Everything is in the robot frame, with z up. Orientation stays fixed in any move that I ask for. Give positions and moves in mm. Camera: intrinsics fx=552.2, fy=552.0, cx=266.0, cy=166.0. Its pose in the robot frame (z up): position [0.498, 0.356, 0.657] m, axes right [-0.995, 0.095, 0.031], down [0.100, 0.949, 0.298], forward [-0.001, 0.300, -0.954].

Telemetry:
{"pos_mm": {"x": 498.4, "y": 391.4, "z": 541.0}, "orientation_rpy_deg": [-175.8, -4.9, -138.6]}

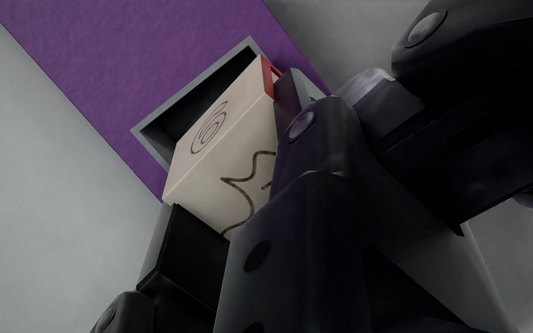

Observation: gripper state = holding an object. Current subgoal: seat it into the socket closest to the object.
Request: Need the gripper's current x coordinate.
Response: 498.4
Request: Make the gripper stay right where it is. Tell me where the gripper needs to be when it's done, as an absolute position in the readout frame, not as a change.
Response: {"x": 498.4, "y": 391.4, "z": 541.0}
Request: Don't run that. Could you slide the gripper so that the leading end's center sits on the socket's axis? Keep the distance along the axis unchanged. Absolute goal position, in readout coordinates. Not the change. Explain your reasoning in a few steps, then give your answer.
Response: Now at {"x": 498.4, "y": 391.4, "z": 541.0}
Move by {"x": 6.8, "y": 1.7, "z": 0.0}
x: 498.4 + 6.8 = 505.2
y: 391.4 + 1.7 = 393.1
z: 541.0 + 0.0 = 541.0
=> {"x": 505.2, "y": 393.1, "z": 541.0}
